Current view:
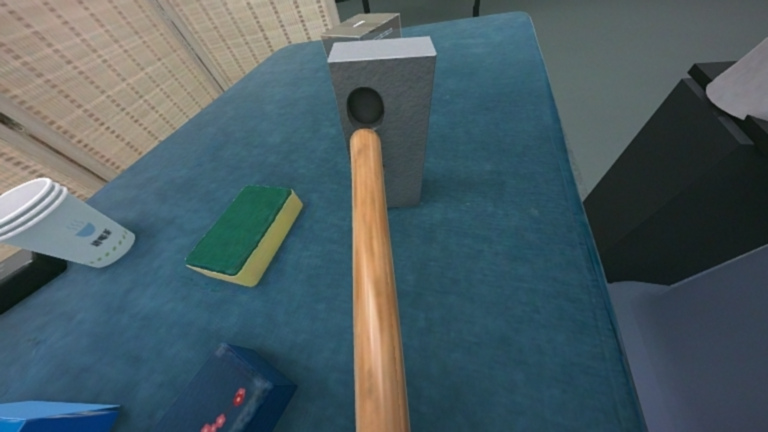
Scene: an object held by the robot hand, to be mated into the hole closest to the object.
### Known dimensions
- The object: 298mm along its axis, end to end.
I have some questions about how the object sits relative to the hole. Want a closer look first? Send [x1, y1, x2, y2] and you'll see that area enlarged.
[170, 40, 450, 320]
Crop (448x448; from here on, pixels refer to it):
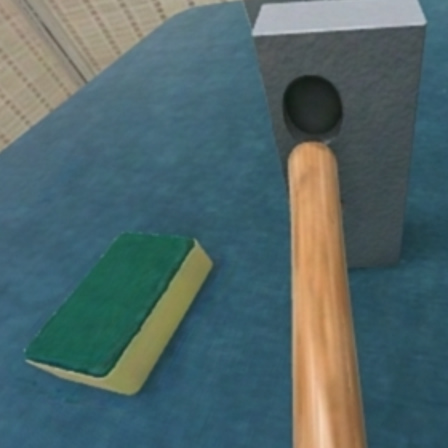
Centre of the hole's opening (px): (312, 113)
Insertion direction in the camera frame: [-0.01, -0.80, 0.60]
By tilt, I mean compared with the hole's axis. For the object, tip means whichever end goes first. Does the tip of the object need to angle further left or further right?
Further right
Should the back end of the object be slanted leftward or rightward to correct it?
It should be slanted leftward.
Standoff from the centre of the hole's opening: 22.4 mm
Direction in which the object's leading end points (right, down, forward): [-0.09, -0.86, 0.50]
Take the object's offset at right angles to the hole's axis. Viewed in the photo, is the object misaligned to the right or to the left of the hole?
Right
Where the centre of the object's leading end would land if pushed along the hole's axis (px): (314, 136)
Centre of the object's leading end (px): (312, 165)
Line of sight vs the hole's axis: 28.2 degrees
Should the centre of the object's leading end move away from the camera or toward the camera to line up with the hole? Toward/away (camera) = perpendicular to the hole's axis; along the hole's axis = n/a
Toward
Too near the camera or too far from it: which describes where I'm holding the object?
Too far from it.
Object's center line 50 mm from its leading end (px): (318, 261)
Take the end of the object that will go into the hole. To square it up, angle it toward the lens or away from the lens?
Away from the lens
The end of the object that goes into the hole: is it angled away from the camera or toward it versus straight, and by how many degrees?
Toward the camera, 6.2°
